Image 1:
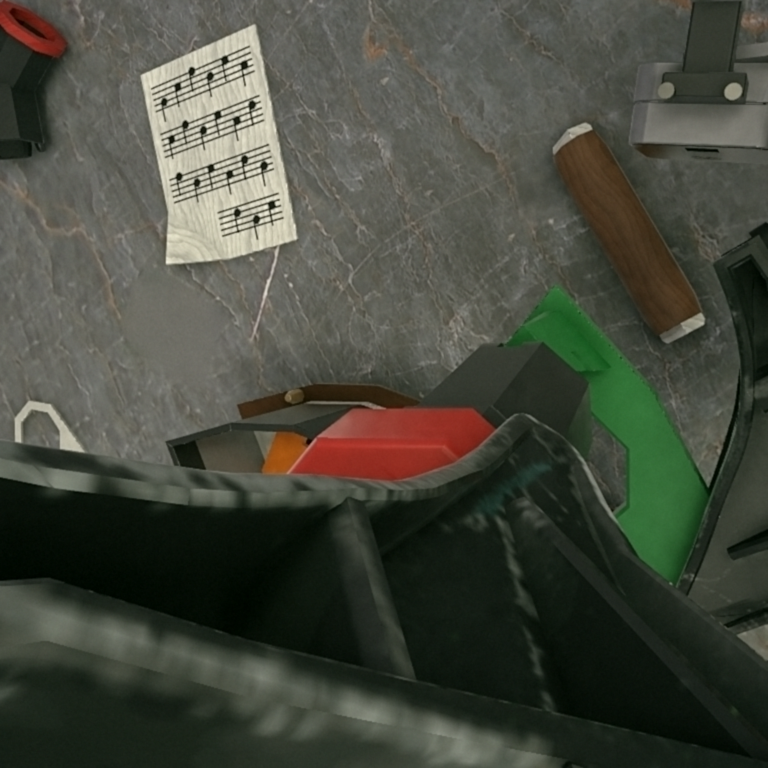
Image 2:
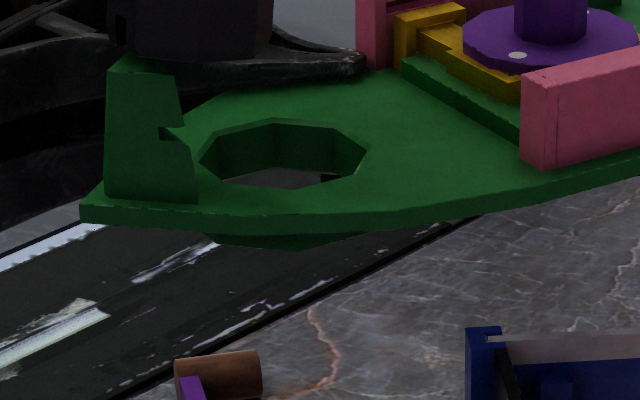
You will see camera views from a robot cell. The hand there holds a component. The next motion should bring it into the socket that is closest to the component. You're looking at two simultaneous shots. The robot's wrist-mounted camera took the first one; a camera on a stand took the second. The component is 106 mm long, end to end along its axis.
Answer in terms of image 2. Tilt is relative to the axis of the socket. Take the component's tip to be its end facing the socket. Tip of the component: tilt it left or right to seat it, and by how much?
Right by 6°
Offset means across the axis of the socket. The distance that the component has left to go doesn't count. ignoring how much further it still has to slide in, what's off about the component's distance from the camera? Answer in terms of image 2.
it's too close
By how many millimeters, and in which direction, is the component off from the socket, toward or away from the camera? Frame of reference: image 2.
13.3 mm toward the camera
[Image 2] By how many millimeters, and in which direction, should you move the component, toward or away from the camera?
13.3 mm away from the camera
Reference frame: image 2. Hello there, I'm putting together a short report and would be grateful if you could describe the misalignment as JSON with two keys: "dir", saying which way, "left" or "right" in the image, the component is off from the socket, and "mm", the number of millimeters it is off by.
{"dir": "left", "mm": 24.8}
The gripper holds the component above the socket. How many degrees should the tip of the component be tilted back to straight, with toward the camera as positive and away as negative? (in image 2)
-9°
